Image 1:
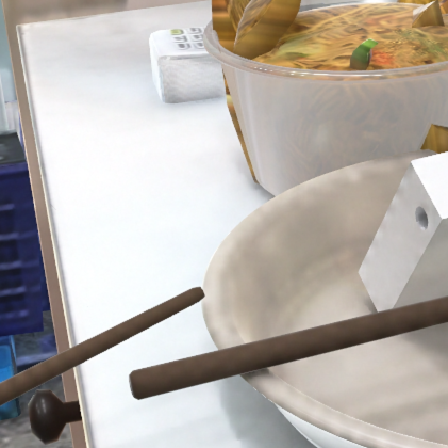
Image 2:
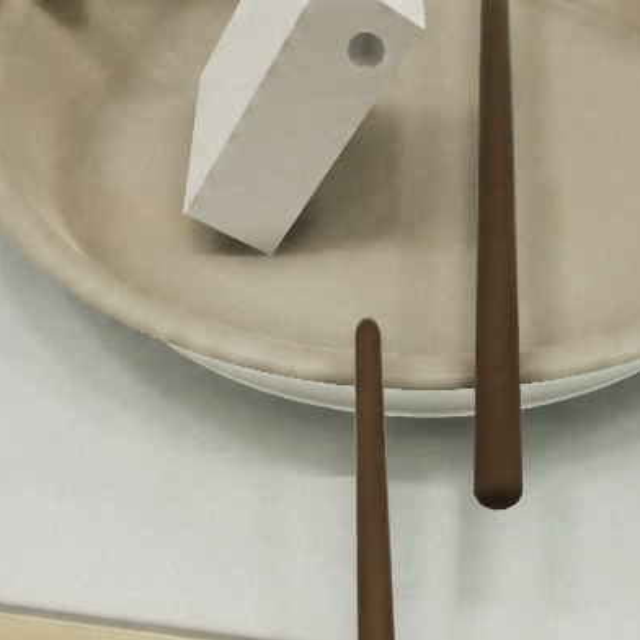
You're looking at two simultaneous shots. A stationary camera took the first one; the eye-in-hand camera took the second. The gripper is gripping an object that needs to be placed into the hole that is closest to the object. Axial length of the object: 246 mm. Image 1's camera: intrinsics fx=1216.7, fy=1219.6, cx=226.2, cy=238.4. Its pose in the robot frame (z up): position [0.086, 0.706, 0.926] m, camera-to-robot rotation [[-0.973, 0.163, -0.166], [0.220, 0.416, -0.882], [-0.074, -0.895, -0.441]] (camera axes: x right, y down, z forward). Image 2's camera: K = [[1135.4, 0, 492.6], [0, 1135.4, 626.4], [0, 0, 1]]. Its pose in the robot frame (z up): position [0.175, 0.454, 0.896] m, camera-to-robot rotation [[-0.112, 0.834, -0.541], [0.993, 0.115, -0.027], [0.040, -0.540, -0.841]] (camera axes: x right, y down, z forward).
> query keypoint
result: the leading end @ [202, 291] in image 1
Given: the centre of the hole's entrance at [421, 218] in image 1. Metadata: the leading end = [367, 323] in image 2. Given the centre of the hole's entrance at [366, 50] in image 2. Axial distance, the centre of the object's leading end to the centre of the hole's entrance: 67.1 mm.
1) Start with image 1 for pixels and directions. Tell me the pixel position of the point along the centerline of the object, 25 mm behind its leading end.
[118, 334]

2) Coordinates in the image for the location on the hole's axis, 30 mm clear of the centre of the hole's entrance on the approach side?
[326, 243]

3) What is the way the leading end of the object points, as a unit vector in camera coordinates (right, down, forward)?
[0.87, -0.44, 0.21]

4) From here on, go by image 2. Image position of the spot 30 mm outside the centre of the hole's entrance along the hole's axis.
[367, 150]

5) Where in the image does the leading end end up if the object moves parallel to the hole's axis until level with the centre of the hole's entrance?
[365, 75]

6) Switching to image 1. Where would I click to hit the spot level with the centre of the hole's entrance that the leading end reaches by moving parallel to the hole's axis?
[420, 232]

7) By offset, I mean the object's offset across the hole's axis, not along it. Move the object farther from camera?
No

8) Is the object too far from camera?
Yes

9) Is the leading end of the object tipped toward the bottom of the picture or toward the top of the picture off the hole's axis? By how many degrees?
12° up

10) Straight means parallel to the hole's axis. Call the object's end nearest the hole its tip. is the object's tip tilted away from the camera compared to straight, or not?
no

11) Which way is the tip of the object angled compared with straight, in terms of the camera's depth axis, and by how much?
Toward the camera, 6°

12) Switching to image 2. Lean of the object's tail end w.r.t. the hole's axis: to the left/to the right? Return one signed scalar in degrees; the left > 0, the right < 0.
-1

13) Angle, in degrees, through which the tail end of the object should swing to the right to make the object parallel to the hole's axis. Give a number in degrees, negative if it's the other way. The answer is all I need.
-1
